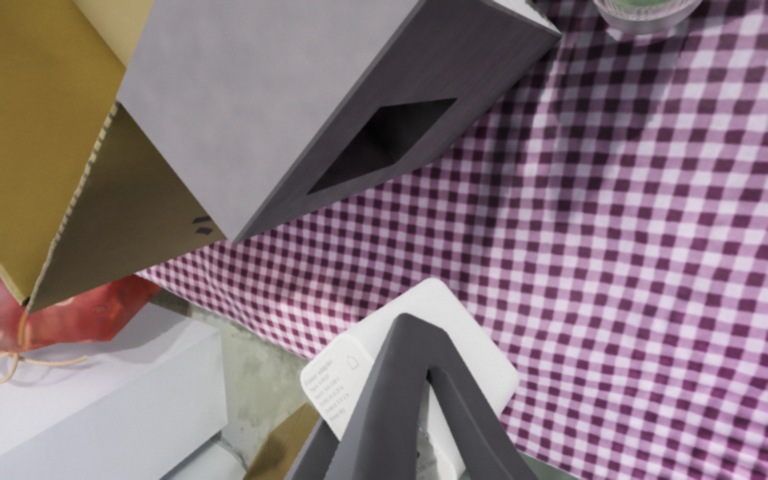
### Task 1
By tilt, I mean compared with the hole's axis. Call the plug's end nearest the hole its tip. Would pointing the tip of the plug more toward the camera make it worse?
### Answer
No
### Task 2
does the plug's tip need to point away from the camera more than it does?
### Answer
no
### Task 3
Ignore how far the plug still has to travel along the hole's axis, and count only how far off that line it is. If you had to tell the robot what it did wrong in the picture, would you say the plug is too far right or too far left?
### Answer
I'd say it's too far left.
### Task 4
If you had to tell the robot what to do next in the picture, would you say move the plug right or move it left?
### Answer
I'd say move it right.
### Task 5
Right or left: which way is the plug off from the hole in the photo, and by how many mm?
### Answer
Left, 33.2 mm
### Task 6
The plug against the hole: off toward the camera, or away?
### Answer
away
